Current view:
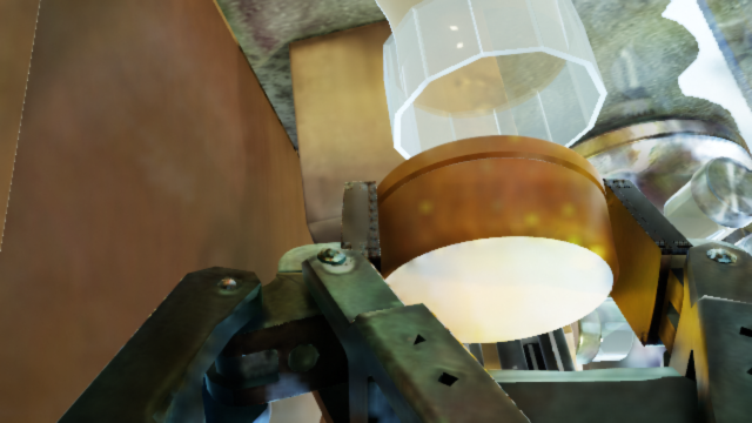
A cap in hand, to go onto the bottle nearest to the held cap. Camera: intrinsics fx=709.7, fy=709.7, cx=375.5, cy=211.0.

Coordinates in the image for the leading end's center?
(484, 206)
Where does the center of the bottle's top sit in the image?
(497, 122)
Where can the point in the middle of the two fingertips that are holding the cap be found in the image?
(480, 211)
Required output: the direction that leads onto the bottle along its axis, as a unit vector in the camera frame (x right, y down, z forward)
[-0.12, -0.86, 0.49]
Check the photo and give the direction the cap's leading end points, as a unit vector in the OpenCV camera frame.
[-0.01, -0.82, 0.57]
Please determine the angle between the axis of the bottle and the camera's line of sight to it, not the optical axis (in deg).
55
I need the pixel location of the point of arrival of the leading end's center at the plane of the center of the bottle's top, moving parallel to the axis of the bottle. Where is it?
(474, 162)
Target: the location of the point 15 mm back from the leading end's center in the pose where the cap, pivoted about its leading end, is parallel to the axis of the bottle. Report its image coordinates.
(497, 264)
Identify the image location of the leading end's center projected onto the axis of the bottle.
(509, 168)
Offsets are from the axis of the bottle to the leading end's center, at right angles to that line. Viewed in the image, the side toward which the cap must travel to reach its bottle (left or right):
Right
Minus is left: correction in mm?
7.4 mm
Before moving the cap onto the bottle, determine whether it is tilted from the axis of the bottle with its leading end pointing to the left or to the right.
Right
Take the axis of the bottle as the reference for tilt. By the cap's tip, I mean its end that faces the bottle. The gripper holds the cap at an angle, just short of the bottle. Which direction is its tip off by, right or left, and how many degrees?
Right, 5 degrees
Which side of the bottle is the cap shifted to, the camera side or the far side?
The far side, 14.0 mm.
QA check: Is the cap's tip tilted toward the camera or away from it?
The tip is tilted 6° away from the camera.
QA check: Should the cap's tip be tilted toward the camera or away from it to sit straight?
The tip should be tilted 6° toward the camera.
